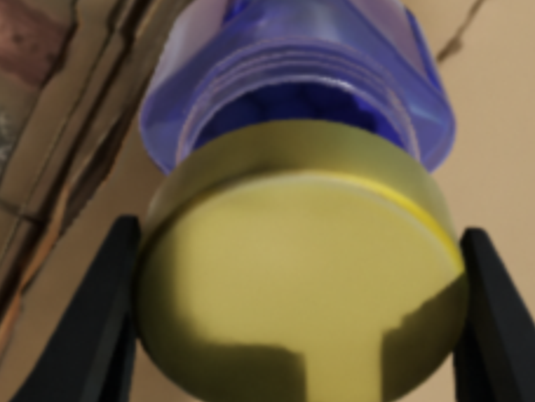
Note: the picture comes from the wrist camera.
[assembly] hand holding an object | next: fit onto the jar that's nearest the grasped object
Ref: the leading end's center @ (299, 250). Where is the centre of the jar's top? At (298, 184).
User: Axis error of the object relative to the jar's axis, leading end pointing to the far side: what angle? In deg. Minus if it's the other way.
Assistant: -4

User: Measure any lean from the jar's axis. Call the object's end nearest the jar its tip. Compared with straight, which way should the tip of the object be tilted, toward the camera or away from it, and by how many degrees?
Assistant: Away from the camera, 4°

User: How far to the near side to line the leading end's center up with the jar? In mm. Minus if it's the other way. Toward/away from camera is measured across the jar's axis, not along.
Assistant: -2.1

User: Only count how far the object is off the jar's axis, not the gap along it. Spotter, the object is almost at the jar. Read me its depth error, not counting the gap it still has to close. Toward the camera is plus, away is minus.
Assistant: +2.1 mm

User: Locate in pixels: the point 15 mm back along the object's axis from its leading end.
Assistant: (299, 310)

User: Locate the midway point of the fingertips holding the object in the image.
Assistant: (301, 236)

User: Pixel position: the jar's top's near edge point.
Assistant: (298, 73)

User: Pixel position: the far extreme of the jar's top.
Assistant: (297, 281)

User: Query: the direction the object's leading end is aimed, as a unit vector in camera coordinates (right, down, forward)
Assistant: [-0.02, -0.48, 0.88]

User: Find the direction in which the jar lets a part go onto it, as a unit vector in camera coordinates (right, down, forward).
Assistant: [-0.02, -0.42, 0.91]

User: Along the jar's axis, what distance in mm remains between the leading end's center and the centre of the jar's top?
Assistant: 25.8 mm

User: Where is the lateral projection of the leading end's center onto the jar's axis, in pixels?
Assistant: (297, 260)

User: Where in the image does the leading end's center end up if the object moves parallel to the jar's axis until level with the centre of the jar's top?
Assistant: (299, 175)

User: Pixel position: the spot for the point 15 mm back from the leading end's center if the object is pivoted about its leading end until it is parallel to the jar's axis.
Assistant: (299, 306)

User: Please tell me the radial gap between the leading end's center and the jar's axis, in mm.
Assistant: 2.2 mm
